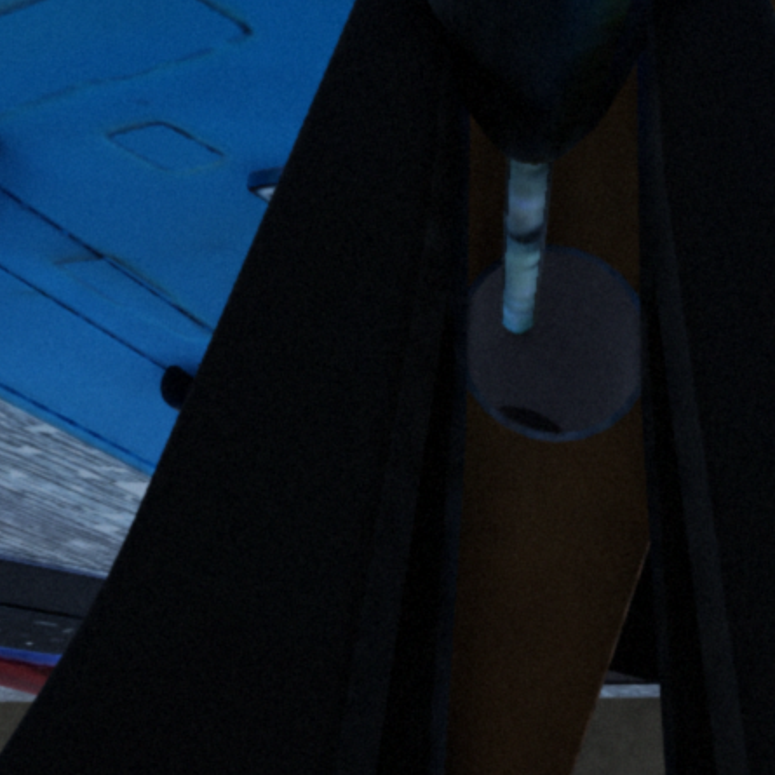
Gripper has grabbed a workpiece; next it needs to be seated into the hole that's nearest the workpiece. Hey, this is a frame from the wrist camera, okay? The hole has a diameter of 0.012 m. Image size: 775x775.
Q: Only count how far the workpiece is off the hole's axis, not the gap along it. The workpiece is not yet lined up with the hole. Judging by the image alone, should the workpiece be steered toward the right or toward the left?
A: Toward the right
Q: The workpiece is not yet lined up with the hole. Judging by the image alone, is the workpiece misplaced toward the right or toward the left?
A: Toward the left
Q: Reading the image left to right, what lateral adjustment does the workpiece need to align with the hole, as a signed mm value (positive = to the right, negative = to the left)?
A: +2.5 mm
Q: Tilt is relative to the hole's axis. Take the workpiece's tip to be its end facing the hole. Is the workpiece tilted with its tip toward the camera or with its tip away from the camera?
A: It's tilted 2° with its tip away from the camera.
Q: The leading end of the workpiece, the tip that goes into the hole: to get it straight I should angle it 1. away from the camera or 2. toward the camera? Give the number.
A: 2
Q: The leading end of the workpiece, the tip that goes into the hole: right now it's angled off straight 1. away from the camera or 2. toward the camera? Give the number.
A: 1
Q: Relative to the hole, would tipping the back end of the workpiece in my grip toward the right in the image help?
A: Yes
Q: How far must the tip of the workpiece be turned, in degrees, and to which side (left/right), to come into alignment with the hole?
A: 3 degrees, left
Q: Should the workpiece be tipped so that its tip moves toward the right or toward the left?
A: Its tip should move toward the left.
